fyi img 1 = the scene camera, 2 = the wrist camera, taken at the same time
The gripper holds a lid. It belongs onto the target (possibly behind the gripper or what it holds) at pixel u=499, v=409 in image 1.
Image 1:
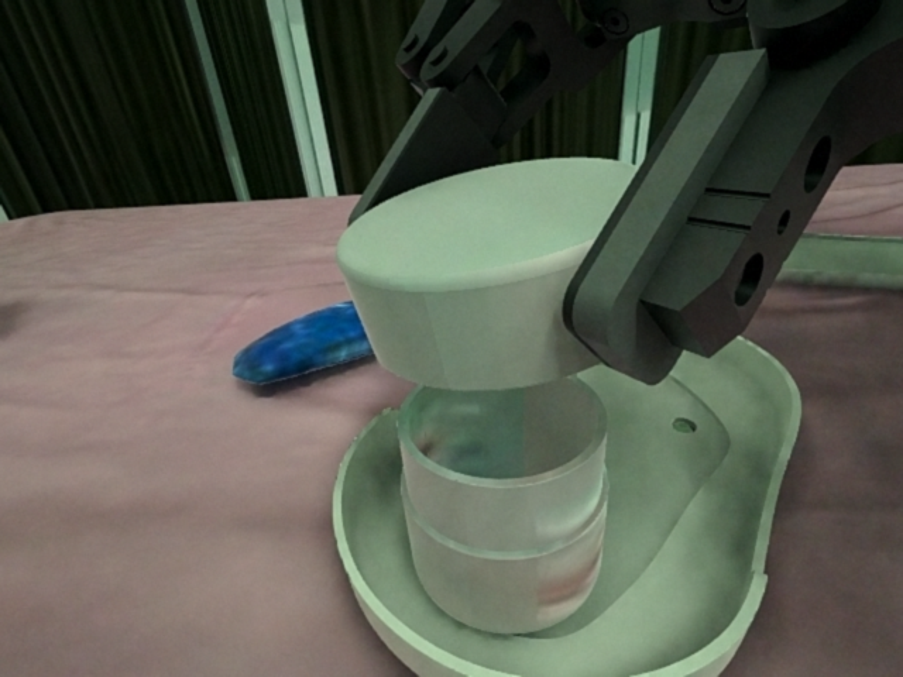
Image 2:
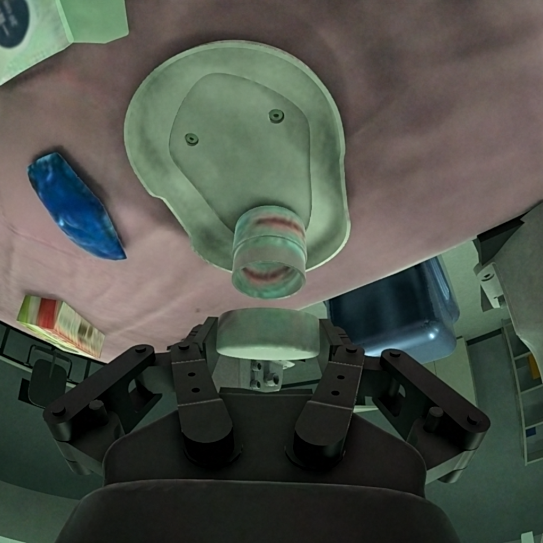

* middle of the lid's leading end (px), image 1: (504, 299)
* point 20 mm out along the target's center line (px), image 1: (496, 328)
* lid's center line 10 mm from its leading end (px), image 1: (496, 251)
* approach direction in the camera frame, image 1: [0.08, 0.88, 0.46]
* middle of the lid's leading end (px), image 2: (268, 321)
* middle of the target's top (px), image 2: (268, 282)
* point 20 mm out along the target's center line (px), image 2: (267, 313)
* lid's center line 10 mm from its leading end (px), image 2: (268, 338)
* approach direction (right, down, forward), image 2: [0.02, -0.84, 0.55]
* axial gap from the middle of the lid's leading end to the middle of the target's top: 0.026 m
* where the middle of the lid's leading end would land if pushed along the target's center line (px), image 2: (269, 281)
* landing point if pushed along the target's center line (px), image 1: (508, 407)

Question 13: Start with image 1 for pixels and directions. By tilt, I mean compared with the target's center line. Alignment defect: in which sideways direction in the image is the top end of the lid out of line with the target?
Left

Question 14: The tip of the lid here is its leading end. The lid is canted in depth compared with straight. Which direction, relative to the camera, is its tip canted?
Away from the camera

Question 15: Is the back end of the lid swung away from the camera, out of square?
No

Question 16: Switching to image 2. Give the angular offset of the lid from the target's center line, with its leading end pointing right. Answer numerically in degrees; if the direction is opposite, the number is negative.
0
